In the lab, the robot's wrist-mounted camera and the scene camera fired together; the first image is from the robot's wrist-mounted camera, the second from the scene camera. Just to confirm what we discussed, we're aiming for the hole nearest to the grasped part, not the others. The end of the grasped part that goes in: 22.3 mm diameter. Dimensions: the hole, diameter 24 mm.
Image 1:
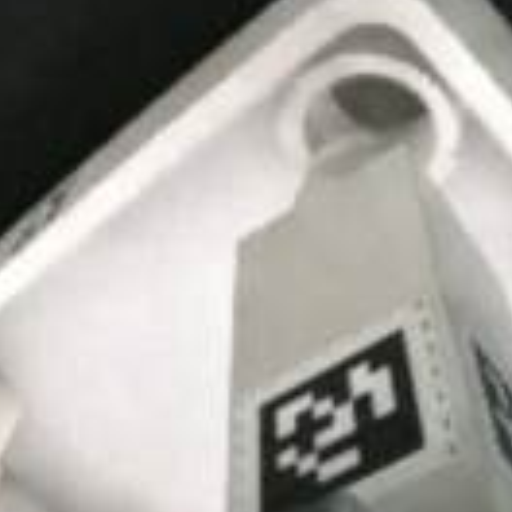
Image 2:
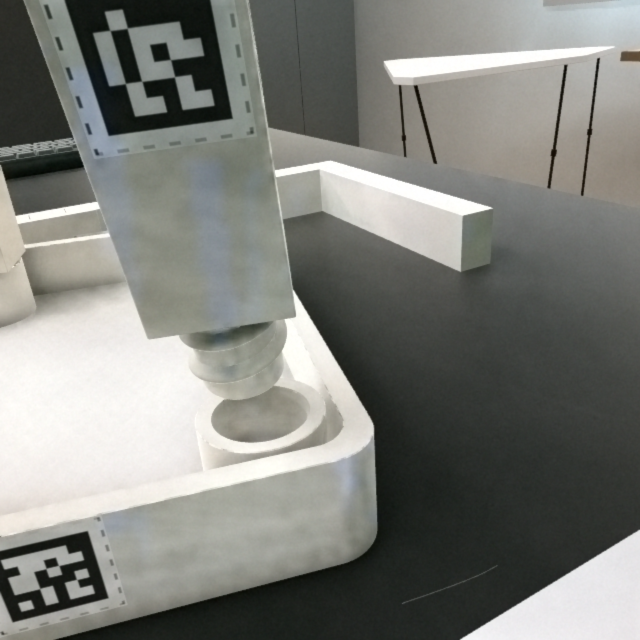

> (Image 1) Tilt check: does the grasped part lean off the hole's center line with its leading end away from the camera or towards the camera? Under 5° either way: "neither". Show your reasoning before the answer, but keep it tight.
Leading end at (359, 182)
50 mm back along its center line: (386, 359)
If it were straight, that would be at (307, 377)
The difference has a component of 31.1 px towards the camera
At about 5.36 px/mm, that's 31.1 / 5.36 = 5.8 mm
Its tail end leans asin(5.8 / 50) = 7° that way, so its leading end points away from the camera
=> away
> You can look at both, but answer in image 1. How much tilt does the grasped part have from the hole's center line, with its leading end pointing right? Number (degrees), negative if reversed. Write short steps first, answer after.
Leading end at (359, 182)
50 mm back along its center line: (386, 359)
If it were straight, that would be at (307, 377)
The difference has a component of 71.2 px right
At about 7.39 px/mm, that's 71.2 / 7.39 = 9.6 mm
Its tail end leans asin(9.6 / 50) = 11° that way, so its leading end points left
=> -11
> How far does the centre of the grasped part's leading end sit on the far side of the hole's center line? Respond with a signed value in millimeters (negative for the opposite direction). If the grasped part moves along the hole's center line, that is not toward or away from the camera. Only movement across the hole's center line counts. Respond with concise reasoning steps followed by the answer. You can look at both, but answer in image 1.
Image 1: leading end at (359, 182), hole at (370, 134)
Image 2: leading end at (244, 372), hole at (260, 412)
Let g be the gap along the axis, d the offset away from image 1's camera, and s the offset to the right in image 1
s ≈ 0.4 mm
In image 1 it looks 8.5 mm out along the axis: 0.51 g + 0.86 d = 8.5
In image 2 it looks 10.2 mm out along the axis: 0.83 g + 0.42 d - 0.36 s = 10.2
Solving: g = 10.7 mm, d = 3.6 mm
=> 3.6
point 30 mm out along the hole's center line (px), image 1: (344, 228)
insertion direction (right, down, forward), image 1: [0.10, -0.59, 0.80]
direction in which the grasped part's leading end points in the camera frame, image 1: [-0.12, -0.54, 0.83]
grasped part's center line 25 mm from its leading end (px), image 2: (223, 289)
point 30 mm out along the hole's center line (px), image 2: (245, 302)
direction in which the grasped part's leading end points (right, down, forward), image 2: [0.10, 0.78, 0.62]
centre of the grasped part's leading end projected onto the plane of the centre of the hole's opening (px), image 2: (249, 408)
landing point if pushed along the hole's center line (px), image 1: (368, 151)
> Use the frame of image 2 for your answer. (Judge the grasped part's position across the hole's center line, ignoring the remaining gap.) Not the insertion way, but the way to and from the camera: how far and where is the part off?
2.4 mm too far from the camera
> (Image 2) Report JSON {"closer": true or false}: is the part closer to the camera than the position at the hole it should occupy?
{"closer": false}
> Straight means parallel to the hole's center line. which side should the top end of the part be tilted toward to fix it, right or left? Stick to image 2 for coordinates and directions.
right
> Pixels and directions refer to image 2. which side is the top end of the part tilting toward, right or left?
left
